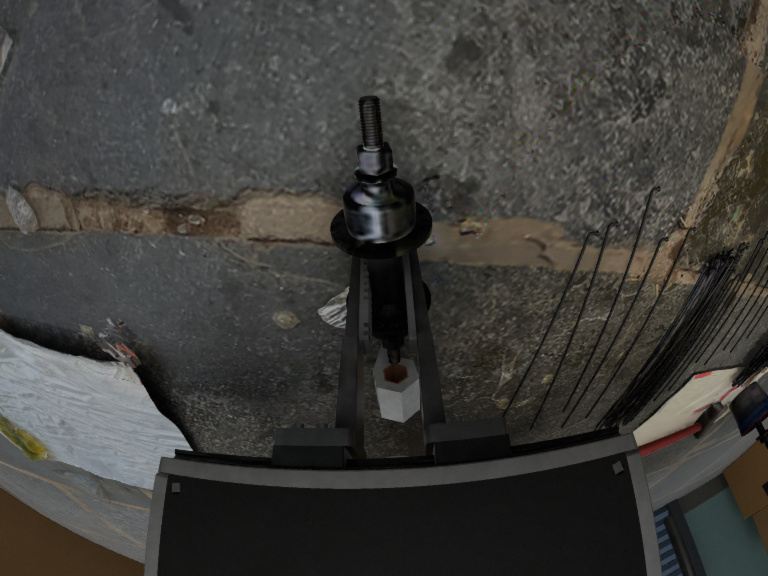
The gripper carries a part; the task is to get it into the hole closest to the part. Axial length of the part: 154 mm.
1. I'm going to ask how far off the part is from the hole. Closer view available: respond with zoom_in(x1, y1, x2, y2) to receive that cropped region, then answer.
zoom_in(340, 300, 460, 420)
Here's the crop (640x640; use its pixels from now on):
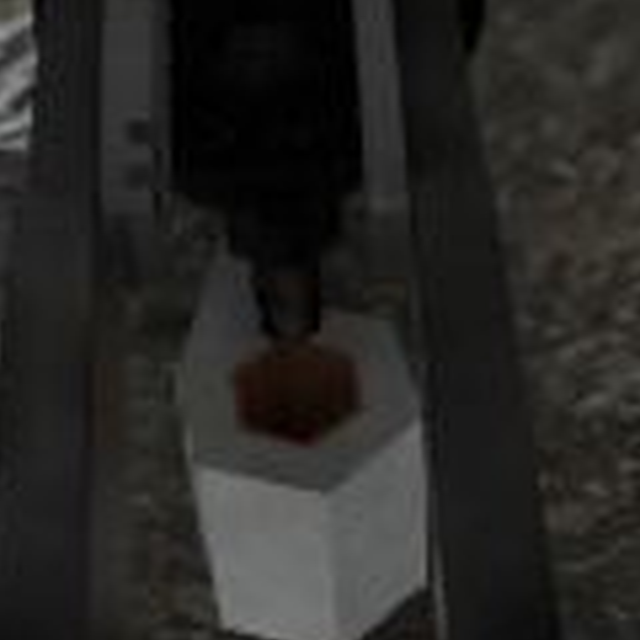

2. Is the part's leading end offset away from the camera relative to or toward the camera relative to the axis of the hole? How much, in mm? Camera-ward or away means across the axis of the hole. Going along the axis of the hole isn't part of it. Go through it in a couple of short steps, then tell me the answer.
Leading end at (290, 321), hole at (296, 391)
Gap along the axis ≈ 6.7 mm
Pushed straight in, it lands at (293, 357)
Its miss has a component of 34.3 px away from the camera
Scale that way ≈ 6.72 px/mm
Offset = 34.3 / 6.72 = 5.1 mm
So: 5.1 mm away

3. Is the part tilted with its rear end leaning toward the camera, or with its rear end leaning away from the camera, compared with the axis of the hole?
Toward

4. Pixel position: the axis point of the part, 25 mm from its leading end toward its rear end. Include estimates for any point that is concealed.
(277, 189)

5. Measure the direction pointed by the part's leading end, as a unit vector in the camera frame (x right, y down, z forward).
[0.08, 0.71, 0.70]

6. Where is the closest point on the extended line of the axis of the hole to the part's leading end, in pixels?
(293, 356)
